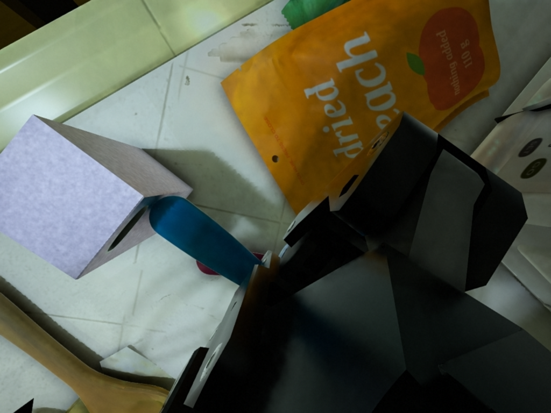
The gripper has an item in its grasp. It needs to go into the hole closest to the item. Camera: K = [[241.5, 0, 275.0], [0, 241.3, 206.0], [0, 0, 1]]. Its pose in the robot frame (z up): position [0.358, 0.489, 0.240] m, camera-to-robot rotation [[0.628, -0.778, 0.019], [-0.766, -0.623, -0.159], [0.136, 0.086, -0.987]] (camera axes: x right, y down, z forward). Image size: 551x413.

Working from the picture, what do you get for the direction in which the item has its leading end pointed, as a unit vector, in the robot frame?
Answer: [0.01, 1.00, 0.02]
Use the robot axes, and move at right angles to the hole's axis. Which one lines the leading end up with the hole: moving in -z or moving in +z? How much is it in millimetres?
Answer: 9 mm +z
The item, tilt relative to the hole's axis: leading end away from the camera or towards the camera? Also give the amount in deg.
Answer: 1° towards
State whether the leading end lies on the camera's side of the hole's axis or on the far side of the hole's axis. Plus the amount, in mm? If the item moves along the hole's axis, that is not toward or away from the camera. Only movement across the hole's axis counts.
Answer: 4 mm to the far side
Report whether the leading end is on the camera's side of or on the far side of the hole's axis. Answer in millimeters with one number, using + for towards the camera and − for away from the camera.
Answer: -4
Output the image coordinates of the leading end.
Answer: x=154, y=203
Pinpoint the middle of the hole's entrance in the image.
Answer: x=128, y=228
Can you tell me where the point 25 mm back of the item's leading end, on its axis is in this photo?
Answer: x=195, y=233
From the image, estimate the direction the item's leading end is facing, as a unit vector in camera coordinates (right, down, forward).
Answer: [-0.76, -0.63, -0.18]
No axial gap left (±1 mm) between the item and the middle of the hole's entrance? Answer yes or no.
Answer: Yes
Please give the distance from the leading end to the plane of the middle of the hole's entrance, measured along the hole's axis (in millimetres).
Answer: 0
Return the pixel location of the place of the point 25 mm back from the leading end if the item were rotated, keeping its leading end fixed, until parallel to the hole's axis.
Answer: x=195, y=233
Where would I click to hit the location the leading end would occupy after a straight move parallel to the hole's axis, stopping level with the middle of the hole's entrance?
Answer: x=154, y=203
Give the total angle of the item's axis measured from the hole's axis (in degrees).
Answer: 1
